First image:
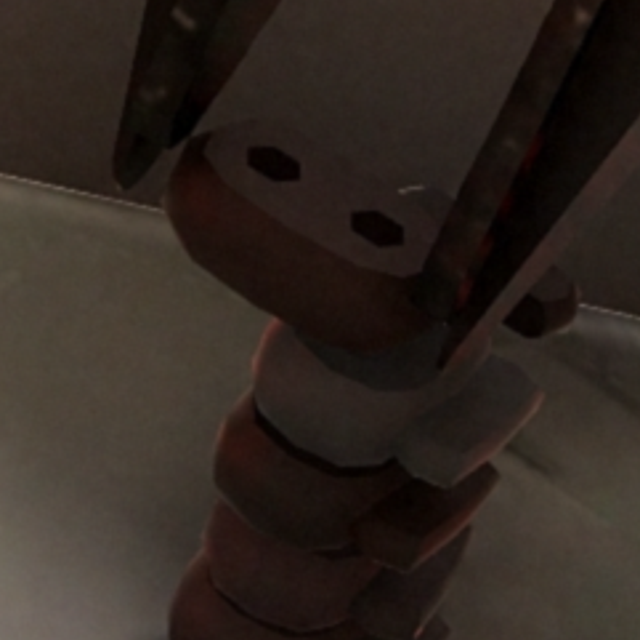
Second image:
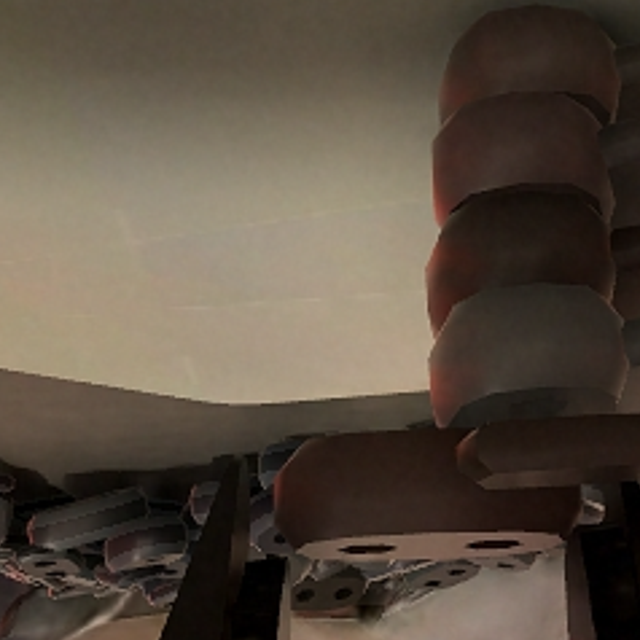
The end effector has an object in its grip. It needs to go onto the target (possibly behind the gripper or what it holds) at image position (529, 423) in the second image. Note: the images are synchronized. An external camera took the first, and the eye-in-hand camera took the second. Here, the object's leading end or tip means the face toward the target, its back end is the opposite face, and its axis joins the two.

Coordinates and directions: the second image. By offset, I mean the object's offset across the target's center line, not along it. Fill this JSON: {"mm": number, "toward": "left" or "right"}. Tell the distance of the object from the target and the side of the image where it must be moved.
{"mm": 7.5, "toward": "right"}
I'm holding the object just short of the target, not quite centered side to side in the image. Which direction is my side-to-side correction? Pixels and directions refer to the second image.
Rightward.
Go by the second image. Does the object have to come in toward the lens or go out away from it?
in
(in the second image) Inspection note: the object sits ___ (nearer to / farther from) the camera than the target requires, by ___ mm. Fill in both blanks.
Farther from, 2.4 mm
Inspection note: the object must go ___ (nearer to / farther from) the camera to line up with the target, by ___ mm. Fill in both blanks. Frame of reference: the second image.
Nearer to, 2.4 mm
